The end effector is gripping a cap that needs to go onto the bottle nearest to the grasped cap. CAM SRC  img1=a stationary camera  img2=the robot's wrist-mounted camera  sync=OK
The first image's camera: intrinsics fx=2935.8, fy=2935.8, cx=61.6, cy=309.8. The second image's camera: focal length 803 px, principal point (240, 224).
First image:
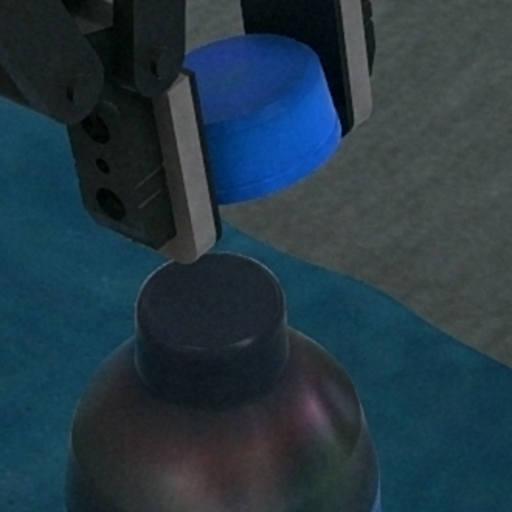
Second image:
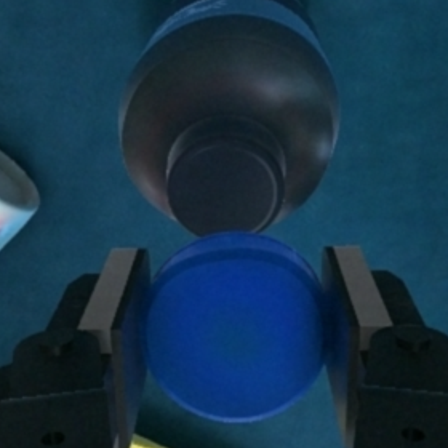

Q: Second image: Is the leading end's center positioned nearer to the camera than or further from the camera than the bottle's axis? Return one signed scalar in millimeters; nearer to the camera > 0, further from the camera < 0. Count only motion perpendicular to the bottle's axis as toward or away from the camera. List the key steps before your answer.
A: The second image: leading end at (235, 313), bottle at (226, 194)
The first image: leading end at (244, 152), bottle at (210, 298)
Let g be the gap along the axis, d the offset away from the second image's camera, and s the offset to the right in the second image
s ≈ 2.1 mm
In the second image it looks 22.8 mm out along the axis: 0.41 g + 0.91 d - 0.01 s = 22.8
In the first image it looks 24.7 mm out along the axis: 0.72 g - 0.48 d + 0.5 s = 24.7
Solving: g = 38.1 mm, d = 7.9 mm
=> -7.9
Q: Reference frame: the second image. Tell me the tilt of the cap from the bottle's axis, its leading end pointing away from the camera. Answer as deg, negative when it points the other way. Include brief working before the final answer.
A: If it were straight, the cap would be seen about 33° from end-on
It's seen about 16° from end-on
Its tail end leans 33 - 16 = 17° nearer to the camera, so its leading end points further from the camera
=> 17
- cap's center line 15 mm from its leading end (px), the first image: (221, 77)
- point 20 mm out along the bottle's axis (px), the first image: (205, 217)
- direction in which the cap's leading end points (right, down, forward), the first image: [0.28, 0.82, 0.50]
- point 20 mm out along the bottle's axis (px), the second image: (225, 234)
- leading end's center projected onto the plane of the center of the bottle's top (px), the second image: (235, 225)
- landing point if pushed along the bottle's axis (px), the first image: (250, 310)
